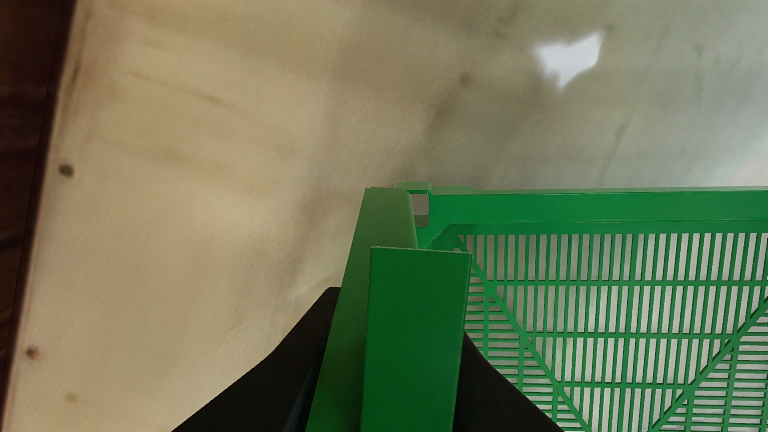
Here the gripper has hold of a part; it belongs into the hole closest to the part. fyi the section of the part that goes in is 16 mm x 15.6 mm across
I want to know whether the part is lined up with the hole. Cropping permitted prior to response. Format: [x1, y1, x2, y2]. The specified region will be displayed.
[320, 120, 450, 250]
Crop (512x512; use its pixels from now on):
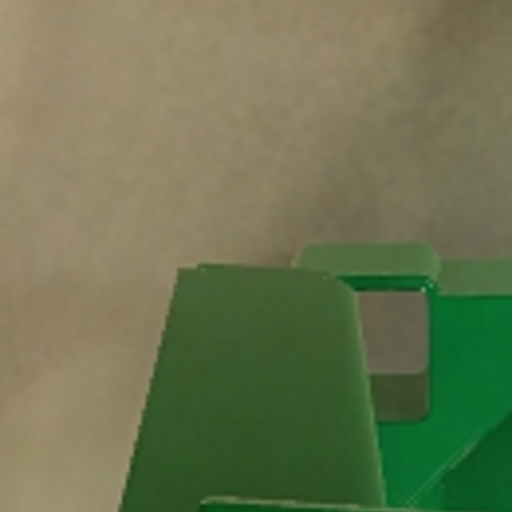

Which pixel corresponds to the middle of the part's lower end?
(264, 334)

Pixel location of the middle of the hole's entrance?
(360, 356)

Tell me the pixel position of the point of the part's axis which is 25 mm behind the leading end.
(261, 396)

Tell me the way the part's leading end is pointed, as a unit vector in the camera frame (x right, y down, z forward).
[0.02, -0.27, 0.96]

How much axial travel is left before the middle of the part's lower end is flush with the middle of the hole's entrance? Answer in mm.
Hard to tell from nearly end-on: about 3 to 28 mm. A side view would help.

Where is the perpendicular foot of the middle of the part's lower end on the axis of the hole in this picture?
(356, 377)

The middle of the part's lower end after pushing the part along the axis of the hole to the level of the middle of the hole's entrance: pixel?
(272, 315)

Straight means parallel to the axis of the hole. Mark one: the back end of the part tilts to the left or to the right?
right

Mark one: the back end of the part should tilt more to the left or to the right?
left

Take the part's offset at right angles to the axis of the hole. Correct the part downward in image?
Yes

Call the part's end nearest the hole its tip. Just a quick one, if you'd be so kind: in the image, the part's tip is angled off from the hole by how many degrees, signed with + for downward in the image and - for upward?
-3°

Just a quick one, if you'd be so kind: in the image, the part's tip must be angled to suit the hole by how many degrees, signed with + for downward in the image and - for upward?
+3°

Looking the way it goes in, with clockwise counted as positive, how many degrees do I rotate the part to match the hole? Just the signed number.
-6

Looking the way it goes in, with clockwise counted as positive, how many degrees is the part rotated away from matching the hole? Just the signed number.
+6

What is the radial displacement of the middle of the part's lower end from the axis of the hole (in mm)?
11.3
